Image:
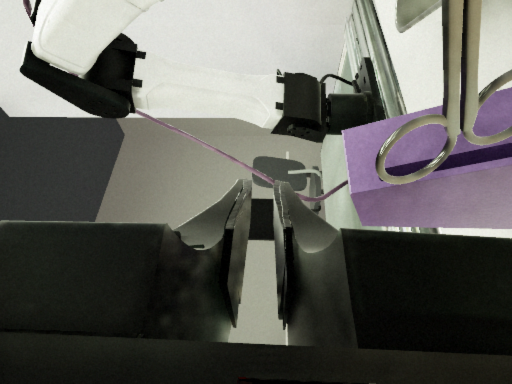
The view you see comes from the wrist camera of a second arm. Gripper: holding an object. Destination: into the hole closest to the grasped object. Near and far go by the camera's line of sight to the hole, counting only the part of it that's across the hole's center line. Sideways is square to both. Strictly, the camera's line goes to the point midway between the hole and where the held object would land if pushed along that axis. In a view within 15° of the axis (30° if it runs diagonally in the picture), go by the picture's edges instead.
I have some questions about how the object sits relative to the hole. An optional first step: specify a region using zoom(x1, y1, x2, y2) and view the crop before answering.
zoom(222, 20, 512, 310)
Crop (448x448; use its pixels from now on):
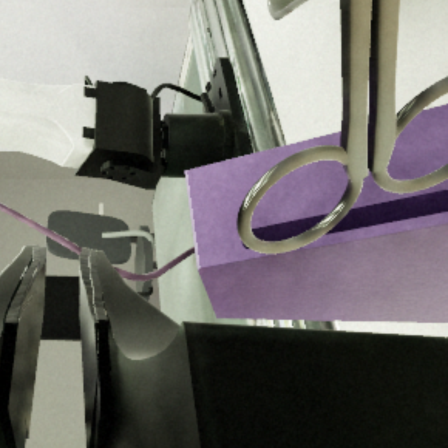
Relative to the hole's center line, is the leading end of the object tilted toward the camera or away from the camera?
toward
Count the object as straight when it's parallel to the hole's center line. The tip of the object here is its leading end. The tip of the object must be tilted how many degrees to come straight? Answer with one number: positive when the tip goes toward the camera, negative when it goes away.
-2°
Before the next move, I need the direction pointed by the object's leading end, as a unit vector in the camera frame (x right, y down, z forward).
[0.45, 0.53, 0.72]
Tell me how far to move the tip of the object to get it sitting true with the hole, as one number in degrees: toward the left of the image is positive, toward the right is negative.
3°
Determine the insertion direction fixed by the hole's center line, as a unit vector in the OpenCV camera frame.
[0.42, 0.49, 0.76]
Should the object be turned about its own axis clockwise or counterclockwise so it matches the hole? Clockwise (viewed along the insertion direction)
clockwise
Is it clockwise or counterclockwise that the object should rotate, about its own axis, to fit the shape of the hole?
clockwise
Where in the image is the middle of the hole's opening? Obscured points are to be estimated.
(369,215)
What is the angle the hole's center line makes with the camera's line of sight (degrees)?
34°
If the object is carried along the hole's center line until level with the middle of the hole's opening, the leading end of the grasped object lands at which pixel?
(364,233)
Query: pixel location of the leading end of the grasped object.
(366,213)
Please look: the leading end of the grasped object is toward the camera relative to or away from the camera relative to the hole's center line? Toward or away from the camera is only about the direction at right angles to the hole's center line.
toward
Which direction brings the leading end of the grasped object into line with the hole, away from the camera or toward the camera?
away
